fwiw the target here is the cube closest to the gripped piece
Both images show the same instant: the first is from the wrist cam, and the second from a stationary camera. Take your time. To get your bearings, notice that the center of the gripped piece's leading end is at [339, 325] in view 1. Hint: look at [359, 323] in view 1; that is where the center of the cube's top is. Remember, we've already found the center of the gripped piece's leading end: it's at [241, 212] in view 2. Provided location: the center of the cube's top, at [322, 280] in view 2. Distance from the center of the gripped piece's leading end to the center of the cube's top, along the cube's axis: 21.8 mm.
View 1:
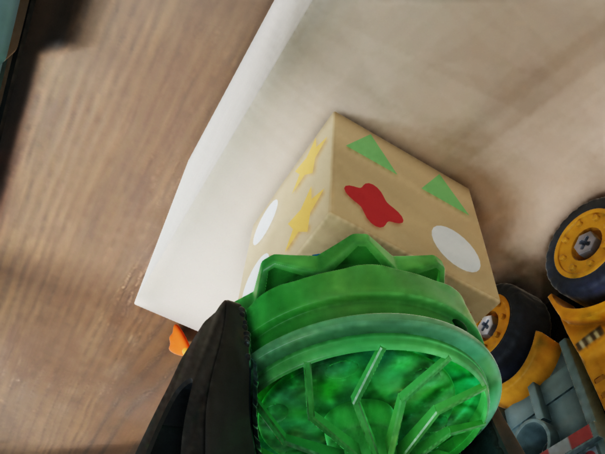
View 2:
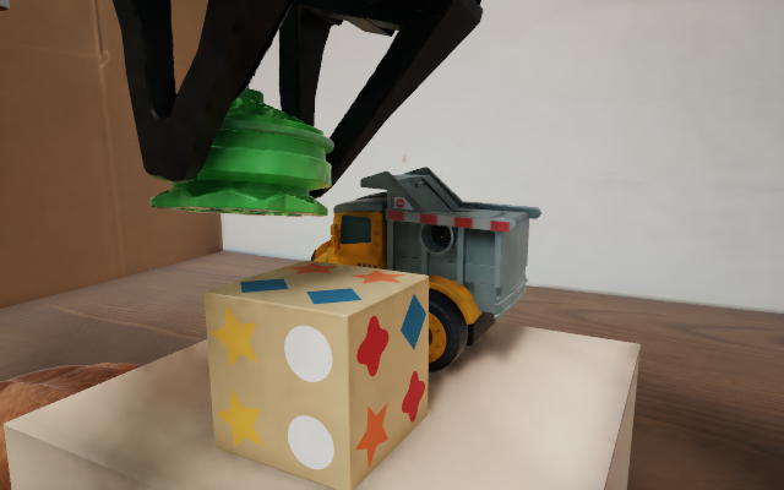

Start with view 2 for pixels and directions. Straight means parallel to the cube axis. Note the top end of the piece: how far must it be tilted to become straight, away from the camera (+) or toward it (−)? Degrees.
-9°
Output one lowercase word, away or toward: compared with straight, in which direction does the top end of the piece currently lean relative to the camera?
away
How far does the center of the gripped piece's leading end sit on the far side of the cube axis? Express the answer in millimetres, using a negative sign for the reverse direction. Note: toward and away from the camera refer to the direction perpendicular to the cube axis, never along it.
-2
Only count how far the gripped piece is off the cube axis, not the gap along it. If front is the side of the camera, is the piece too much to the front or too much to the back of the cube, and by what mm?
Too much to the front, 2 mm.
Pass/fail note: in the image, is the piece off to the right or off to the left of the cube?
Off to the left
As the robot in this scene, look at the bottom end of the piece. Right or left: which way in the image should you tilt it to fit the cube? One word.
right
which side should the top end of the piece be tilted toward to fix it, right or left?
left
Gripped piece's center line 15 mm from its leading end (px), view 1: [352, 388]
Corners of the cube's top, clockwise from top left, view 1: [328, 213], [504, 304], [383, 407], [228, 340]
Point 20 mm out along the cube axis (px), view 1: [360, 388]
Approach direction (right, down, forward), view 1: [0.06, -0.61, 0.79]
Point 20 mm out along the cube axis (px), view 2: [321, 215]
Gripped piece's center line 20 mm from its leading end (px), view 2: [244, 142]
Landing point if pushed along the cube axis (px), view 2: [245, 286]
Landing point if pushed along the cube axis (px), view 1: [340, 255]
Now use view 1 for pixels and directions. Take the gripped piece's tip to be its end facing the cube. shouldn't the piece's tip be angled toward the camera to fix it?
no
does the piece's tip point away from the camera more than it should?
no
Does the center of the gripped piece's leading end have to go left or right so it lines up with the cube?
Right
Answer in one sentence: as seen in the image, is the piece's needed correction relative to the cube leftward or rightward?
Its needed correction is rightward.
